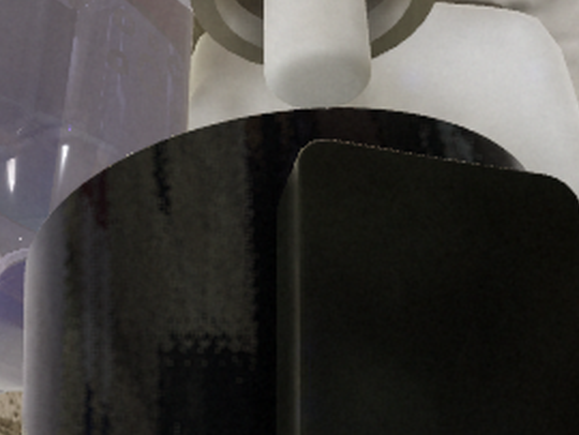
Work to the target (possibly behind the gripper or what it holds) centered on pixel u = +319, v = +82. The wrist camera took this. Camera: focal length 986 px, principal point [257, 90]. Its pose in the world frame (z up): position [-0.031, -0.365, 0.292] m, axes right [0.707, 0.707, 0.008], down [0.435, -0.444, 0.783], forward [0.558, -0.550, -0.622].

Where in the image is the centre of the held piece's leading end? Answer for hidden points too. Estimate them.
[286, 266]

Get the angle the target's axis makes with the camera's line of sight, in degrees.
51 degrees

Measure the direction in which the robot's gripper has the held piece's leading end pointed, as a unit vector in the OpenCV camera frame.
[-0.12, -0.77, 0.63]

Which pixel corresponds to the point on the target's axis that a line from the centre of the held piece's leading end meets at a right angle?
[328, 242]

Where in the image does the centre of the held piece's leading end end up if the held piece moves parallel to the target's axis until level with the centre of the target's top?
[282, 109]

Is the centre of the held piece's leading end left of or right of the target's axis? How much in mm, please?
Left, 4.3 mm

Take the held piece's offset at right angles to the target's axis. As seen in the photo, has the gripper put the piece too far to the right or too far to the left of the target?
It has put it too far to the left.

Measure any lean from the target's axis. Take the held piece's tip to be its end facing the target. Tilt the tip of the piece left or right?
Right

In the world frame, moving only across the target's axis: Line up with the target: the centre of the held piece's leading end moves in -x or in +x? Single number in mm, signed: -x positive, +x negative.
+0.6

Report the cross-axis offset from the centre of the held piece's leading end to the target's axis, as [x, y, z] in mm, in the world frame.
[-0.6, 6.2, 0.0]

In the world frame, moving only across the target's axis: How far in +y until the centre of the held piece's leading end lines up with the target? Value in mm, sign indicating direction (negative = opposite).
+6.2

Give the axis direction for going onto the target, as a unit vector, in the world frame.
[0.00, 0.00, -1.00]

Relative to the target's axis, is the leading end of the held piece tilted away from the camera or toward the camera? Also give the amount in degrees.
Away, 1 degree

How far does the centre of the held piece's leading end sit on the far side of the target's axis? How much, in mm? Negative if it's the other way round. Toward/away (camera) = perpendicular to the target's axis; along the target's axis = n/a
+4.5
